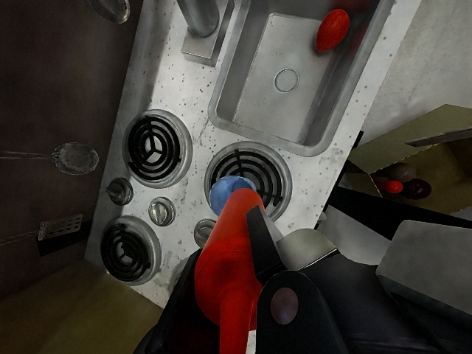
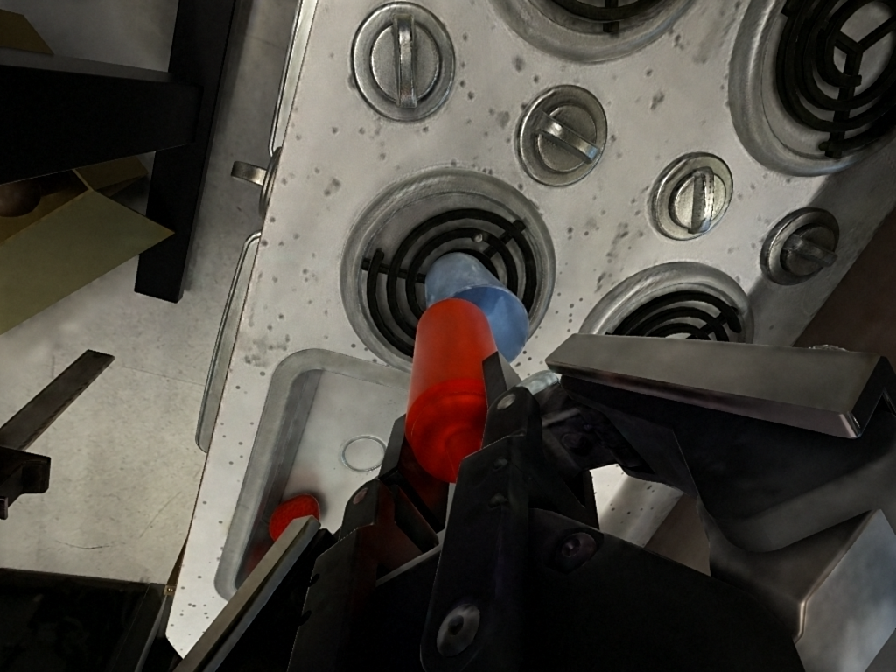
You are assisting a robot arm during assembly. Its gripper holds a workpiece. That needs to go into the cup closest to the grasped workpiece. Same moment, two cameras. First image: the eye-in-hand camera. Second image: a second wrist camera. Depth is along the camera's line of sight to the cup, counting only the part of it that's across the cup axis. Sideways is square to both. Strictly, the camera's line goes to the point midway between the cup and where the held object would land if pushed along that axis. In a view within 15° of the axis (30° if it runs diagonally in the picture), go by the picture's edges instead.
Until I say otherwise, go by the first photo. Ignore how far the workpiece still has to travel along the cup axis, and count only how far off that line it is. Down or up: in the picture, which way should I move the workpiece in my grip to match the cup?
up
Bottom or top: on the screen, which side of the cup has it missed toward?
bottom
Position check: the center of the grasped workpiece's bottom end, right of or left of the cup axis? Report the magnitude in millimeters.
13.6 mm right
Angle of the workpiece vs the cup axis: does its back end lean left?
no
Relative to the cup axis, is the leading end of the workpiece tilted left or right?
left
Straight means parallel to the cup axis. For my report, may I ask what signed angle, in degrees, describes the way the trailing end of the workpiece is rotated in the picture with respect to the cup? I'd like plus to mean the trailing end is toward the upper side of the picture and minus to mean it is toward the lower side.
-4.8°
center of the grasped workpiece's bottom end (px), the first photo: (244, 205)
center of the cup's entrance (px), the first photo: (231, 199)
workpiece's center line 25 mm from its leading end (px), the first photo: (243, 216)
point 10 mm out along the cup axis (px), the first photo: (229, 201)
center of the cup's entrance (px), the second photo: (479, 332)
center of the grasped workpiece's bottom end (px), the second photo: (453, 332)
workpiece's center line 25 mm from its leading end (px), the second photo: (455, 354)
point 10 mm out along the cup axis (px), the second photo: (484, 342)
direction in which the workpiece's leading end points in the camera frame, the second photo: [-0.02, -0.36, 0.93]
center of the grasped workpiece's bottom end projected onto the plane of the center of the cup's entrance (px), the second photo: (451, 327)
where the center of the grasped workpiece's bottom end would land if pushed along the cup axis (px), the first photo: (245, 203)
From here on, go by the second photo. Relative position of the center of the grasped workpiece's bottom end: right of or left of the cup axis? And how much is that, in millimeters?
11.2 mm left
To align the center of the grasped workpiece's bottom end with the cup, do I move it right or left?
right
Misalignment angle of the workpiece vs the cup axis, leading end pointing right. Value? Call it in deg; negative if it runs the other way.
4.9
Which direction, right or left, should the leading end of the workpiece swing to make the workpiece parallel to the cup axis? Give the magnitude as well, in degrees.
4.9 degrees left
